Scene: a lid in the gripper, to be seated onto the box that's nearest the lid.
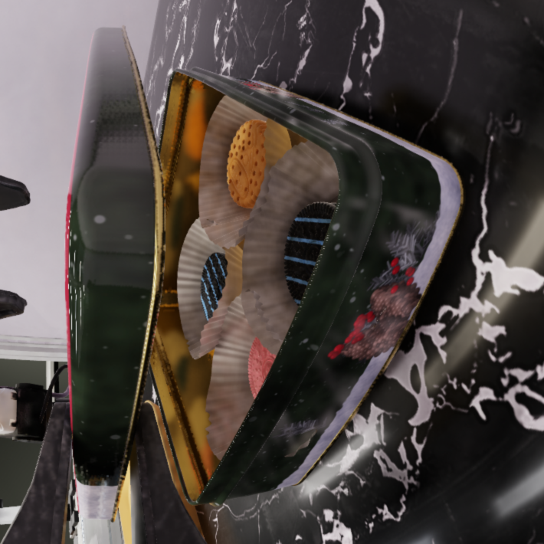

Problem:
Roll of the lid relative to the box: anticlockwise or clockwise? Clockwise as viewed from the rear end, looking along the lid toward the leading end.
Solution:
clockwise
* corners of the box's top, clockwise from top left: [171, 63], [358, 156], [188, 515], [129, 300]
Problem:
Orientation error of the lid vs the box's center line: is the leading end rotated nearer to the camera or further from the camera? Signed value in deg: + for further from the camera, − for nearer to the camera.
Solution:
-9
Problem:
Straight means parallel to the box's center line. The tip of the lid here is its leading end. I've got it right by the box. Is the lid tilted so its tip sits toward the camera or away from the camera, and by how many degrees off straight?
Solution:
Tip toward the camera, 9°
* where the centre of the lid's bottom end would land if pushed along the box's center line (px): [198, 269]
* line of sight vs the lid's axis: 87 degrees
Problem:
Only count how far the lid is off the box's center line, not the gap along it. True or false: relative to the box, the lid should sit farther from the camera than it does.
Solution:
True
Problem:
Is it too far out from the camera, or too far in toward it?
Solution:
Too far in toward the camera, 14.8 mm.
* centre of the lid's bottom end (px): [124, 267]
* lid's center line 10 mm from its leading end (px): [100, 267]
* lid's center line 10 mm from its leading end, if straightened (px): [100, 266]
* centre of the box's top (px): [186, 268]
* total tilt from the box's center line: 9 degrees
